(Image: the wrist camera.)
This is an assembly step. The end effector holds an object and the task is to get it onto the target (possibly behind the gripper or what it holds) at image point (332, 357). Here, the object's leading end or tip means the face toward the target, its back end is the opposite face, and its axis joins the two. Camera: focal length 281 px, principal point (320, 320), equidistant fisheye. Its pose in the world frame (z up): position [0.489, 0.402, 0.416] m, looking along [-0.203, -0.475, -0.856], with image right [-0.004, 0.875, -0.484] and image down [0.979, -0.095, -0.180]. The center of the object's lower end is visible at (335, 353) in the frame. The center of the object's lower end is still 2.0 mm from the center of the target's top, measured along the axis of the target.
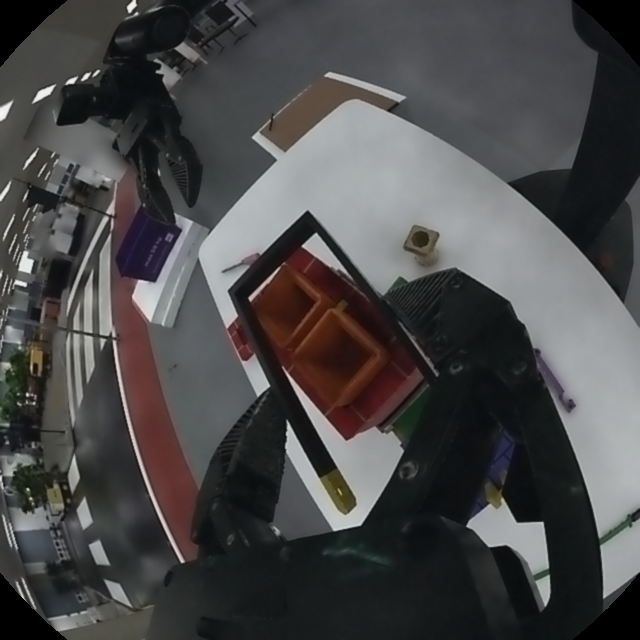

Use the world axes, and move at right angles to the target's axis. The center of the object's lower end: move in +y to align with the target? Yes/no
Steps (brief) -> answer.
Move down in the image ≈ 2.2 mm, along [0.98, -0.17, 0.00]
Move away from the camera ≈ 2.9 mm, along [-0.17, -0.98, 0.00]
y: 2.2 × -0.17 + 2.9 × -0.98 = -3.2 mm
Answer: No
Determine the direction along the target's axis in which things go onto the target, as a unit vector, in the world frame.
[0.00, 0.00, -1.00]
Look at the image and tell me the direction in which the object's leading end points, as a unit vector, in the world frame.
[0.00, 0.00, -1.00]
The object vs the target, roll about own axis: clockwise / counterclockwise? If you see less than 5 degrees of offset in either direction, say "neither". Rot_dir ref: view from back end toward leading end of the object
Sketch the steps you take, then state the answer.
Across its leading end, its midline runs from (277, 258) to (412, 478)
Matched to the target, that would run from (261, 277) to (439, 459)
So it's rolled about 12° clockwise
Answer: Clockwise
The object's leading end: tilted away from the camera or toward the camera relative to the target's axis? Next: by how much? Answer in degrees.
0 degrees
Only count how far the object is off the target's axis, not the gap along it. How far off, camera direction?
2.9 mm too close to the camera.
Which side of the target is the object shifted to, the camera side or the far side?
The camera side, 2.9 mm.
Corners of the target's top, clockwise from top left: (331, 304), (385, 353), (332, 411), (287, 359)
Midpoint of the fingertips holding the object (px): (331, 337)
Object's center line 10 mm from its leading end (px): (327, 352)
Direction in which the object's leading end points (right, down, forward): [0.49, 0.18, 0.86]
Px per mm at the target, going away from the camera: 1.6
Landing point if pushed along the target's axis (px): (337, 354)
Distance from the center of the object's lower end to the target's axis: 3.6 mm
